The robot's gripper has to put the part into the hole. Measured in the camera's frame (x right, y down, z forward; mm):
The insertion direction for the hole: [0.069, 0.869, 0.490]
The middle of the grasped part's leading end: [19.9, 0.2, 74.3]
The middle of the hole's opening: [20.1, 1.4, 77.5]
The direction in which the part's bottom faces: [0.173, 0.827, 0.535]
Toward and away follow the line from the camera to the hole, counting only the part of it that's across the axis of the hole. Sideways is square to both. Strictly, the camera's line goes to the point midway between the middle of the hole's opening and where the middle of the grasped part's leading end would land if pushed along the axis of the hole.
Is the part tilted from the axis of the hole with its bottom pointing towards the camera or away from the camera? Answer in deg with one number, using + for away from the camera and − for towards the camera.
5
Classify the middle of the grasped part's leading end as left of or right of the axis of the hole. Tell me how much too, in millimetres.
right, 0.6 mm
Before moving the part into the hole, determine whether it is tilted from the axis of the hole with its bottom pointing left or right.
right
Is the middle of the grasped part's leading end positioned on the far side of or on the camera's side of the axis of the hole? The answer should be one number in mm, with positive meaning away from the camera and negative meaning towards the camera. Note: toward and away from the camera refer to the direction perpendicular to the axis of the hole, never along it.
-2.0
